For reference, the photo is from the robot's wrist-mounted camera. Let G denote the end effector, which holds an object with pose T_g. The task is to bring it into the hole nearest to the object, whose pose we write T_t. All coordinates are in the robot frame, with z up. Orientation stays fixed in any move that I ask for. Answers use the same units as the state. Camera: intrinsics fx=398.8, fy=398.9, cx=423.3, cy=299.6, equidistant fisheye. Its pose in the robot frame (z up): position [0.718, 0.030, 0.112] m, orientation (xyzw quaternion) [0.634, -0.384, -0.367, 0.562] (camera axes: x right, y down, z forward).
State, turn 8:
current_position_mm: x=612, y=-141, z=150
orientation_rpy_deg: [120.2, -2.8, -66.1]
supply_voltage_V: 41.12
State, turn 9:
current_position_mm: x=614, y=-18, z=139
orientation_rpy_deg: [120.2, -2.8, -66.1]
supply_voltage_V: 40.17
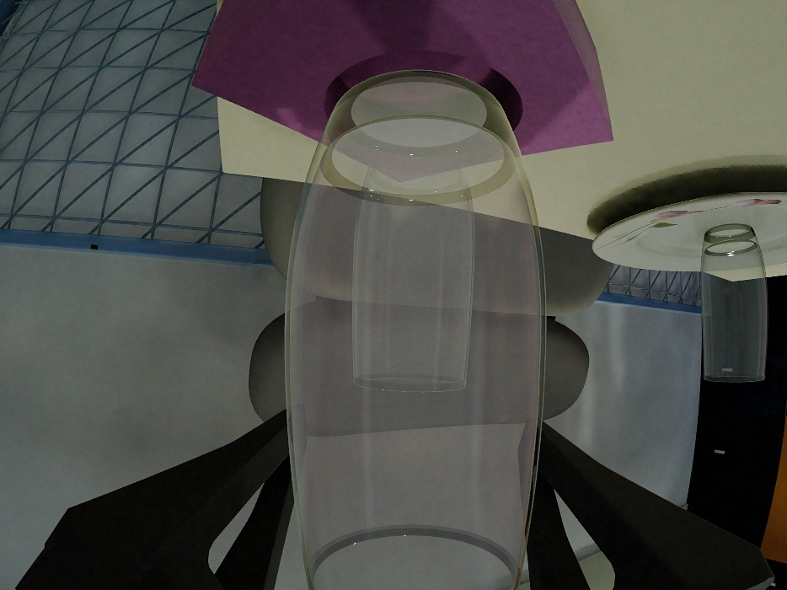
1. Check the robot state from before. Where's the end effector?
x=614, y=-18, z=139
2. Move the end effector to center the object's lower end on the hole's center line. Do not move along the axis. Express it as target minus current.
x=-3, y=-3, z=0
